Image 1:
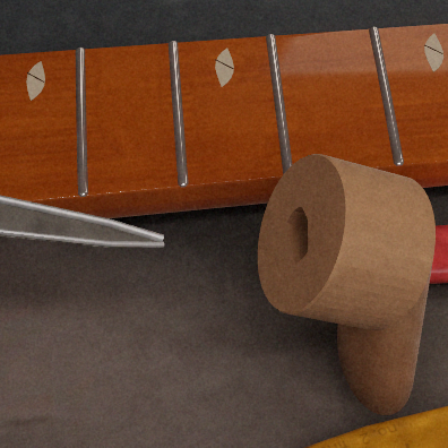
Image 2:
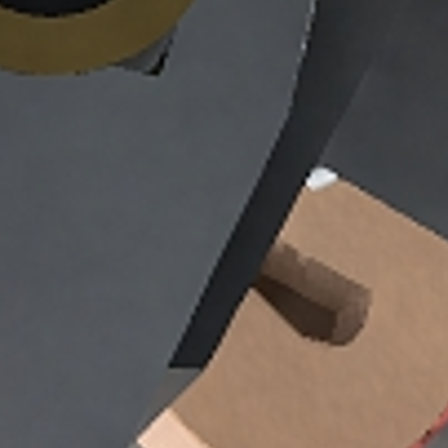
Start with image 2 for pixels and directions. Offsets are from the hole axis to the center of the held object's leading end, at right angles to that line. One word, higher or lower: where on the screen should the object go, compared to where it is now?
lower

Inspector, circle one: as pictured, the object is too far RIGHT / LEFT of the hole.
Left

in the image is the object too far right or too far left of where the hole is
too far left

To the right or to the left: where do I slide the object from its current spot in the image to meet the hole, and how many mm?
To the right, 7 mm
